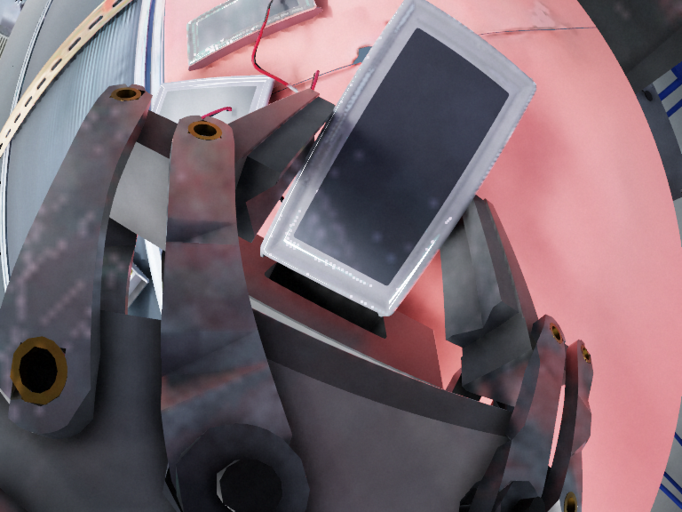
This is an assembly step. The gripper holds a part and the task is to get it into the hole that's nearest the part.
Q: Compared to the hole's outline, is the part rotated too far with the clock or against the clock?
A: against
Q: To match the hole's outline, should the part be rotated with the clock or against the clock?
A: with
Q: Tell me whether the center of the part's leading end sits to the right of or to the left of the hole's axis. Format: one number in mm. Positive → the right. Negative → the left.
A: -5.1
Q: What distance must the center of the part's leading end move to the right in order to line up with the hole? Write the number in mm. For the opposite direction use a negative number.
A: 5.1
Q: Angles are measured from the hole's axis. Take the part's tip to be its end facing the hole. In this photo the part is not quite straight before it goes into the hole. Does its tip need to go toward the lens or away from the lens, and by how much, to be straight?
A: Away from the lens, 8°
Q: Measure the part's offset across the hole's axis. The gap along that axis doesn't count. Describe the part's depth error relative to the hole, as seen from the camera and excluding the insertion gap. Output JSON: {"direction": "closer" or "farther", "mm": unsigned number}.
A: {"direction": "closer", "mm": 5.8}
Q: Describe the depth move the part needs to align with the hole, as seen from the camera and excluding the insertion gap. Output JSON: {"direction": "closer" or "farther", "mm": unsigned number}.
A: {"direction": "farther", "mm": 5.8}
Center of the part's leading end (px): (322, 287)
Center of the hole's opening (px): (329, 298)
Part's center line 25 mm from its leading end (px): (354, 236)
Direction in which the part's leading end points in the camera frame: [-0.50, 0.81, 0.33]
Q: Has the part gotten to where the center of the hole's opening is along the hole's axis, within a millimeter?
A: No
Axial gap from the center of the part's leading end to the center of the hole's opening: 6.9 mm
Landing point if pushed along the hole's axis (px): (315, 298)
